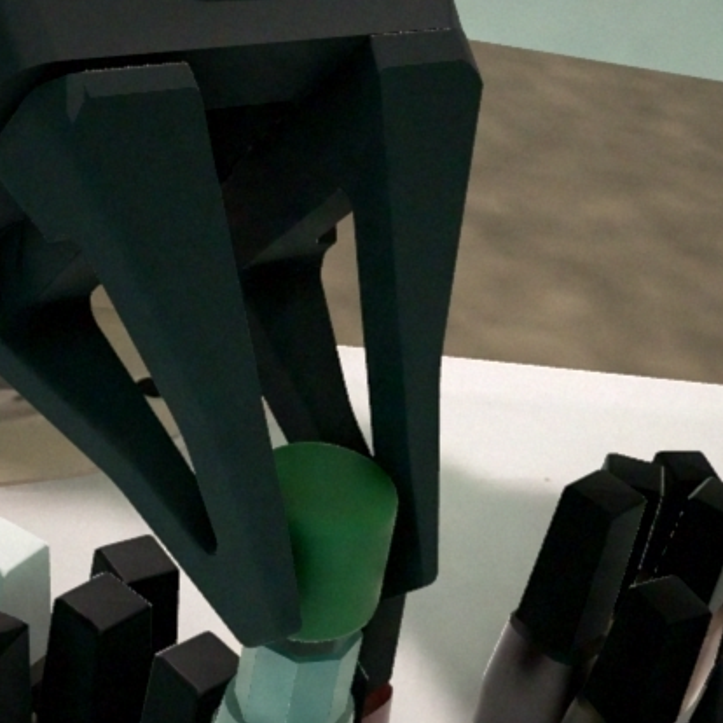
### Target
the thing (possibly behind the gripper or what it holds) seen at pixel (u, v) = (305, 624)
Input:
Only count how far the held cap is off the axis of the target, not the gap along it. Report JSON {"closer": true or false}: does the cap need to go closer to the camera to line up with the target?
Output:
{"closer": true}

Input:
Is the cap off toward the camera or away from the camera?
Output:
away from the camera

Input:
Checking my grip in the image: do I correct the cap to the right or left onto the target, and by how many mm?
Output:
Right, 1 mm
